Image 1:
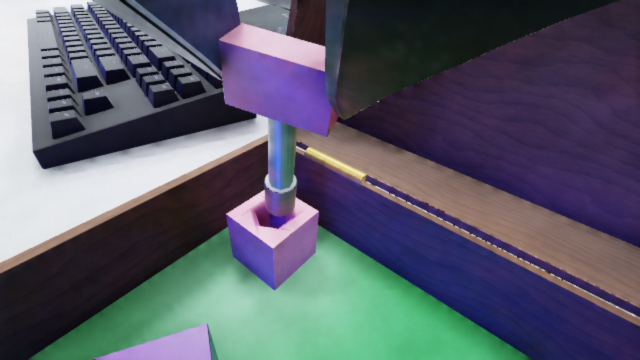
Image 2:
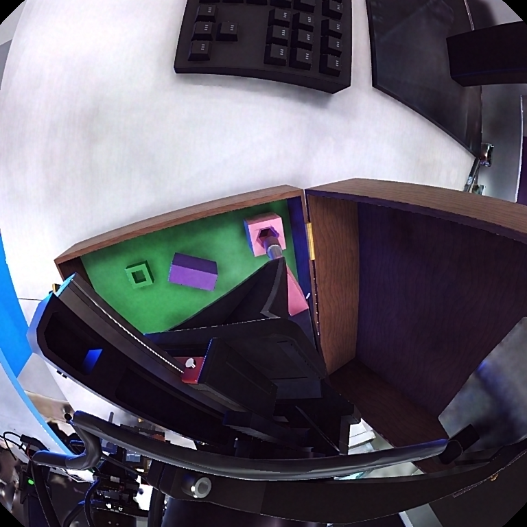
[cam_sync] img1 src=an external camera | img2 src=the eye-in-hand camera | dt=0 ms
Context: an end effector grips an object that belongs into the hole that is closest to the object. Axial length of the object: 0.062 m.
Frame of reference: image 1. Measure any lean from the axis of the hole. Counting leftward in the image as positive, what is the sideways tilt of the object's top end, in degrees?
-2°
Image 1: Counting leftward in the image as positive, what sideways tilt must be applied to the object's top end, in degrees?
2°
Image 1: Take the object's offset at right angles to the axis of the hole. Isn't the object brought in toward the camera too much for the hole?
Yes
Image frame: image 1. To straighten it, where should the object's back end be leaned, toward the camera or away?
It should be leaned away from the camera.
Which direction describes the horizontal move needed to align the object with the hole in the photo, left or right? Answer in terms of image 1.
Left
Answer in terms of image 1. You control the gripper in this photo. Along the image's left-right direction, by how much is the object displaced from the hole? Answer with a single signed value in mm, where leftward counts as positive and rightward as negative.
-3 mm
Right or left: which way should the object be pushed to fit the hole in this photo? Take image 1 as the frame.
It should be pushed to the left.
